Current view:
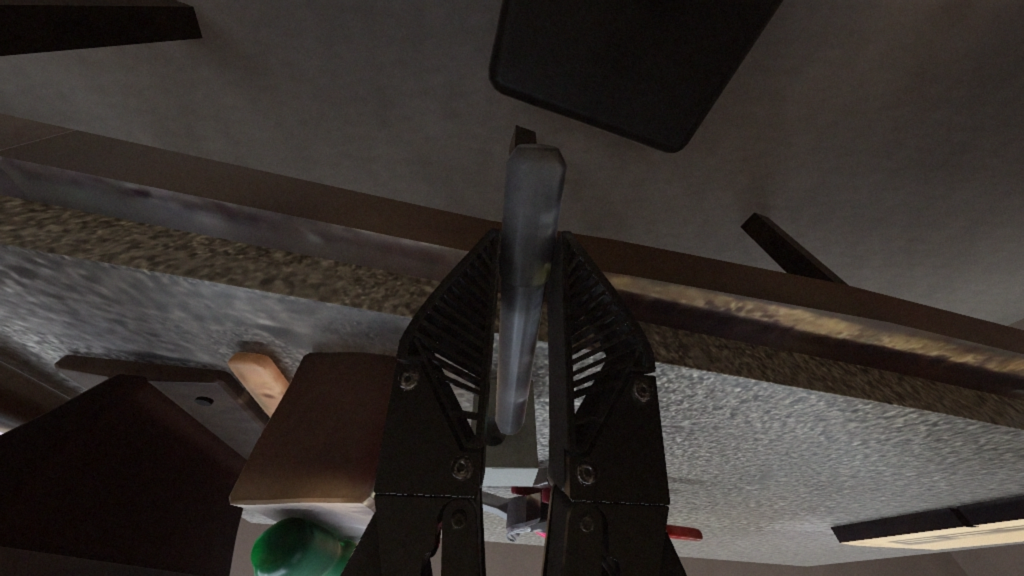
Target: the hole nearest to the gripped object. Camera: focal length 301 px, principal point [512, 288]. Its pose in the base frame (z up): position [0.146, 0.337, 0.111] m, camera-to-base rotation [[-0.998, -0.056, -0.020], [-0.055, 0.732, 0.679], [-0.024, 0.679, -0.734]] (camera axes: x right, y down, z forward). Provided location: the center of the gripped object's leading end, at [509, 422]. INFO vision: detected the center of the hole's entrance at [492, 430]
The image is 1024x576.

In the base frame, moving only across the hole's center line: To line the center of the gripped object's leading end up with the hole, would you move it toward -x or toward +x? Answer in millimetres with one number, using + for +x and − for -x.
9.3
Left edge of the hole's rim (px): [478, 429]
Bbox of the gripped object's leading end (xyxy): [496, 410, 522, 435]
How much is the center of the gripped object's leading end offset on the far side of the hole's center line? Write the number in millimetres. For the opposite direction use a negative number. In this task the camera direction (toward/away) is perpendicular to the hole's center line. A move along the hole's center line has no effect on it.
-3.7
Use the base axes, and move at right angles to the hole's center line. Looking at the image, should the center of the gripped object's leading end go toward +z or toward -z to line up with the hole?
-z
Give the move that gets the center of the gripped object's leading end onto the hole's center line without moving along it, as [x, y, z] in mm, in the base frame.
[9.3, 0.0, -3.9]
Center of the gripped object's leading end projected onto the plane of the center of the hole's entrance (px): [507, 438]
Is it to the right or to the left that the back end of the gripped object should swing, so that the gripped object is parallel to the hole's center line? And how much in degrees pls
0°
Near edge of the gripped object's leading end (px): [508, 435]
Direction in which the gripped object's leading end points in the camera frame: [-0.06, 0.81, 0.58]
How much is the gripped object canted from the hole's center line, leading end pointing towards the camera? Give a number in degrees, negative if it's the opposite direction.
7
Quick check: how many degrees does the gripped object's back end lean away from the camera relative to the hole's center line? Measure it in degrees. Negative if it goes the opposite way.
7
